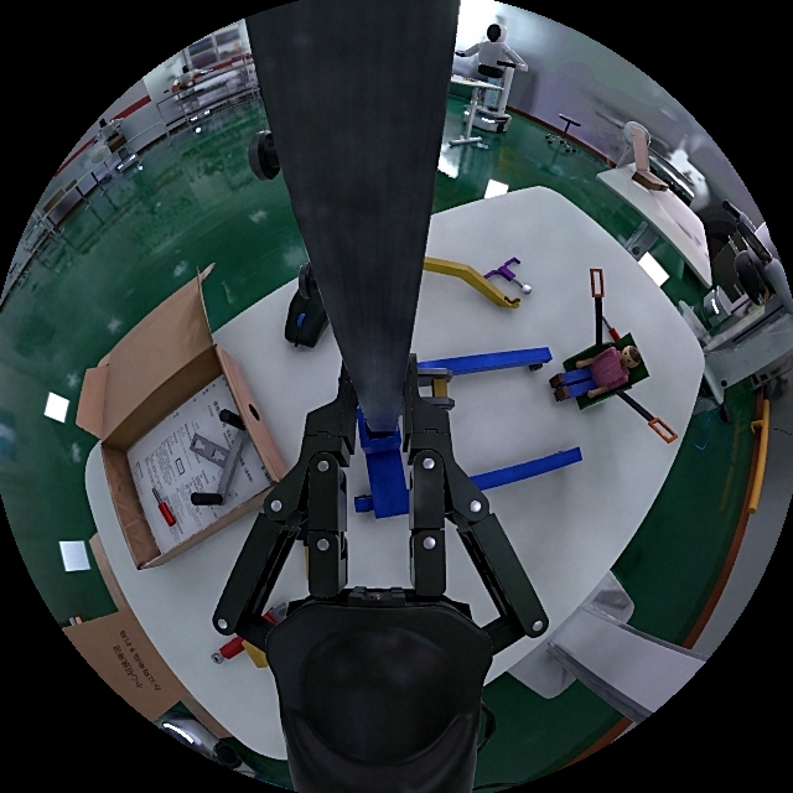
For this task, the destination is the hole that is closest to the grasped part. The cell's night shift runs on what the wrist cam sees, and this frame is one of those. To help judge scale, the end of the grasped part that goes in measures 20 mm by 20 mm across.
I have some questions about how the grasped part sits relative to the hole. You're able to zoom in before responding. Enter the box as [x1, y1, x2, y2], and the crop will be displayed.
[320, 360, 450, 490]
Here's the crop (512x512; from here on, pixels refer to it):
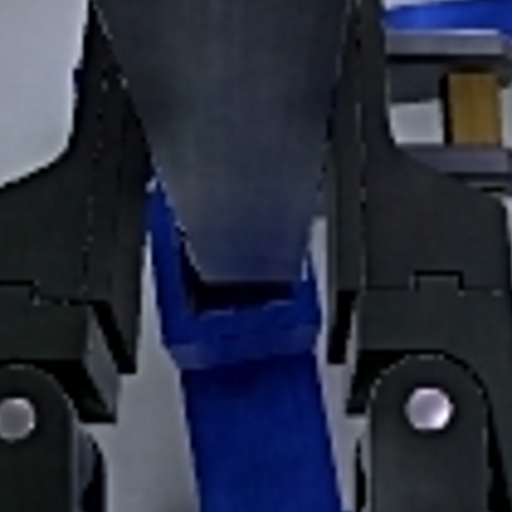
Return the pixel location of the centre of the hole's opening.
[230, 256]
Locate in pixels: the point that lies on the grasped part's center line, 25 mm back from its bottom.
[249, 197]
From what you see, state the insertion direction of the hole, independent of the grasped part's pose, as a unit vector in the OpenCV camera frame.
[-0.03, 0.32, 0.95]
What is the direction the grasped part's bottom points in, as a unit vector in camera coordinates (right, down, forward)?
[-0.02, 0.29, 0.96]
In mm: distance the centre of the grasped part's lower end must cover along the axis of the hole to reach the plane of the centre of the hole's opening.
Hard to tell from nearly end-on: probably 0 to 21 mm. A look from the side would settle it.
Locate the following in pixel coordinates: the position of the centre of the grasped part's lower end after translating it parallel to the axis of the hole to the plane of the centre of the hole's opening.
[253, 247]
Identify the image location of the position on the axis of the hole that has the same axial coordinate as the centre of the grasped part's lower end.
[228, 240]
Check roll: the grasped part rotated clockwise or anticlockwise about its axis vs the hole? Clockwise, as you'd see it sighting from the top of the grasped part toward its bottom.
clockwise
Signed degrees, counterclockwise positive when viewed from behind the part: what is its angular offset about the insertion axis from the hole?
-9
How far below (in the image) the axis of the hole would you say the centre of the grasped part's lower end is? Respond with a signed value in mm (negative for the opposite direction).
-2
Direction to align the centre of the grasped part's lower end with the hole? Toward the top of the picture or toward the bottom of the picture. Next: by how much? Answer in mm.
2 mm down
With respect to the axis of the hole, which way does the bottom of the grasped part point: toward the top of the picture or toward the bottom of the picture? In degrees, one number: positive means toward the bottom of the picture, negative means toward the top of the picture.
-1
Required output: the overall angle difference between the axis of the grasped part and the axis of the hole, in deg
1
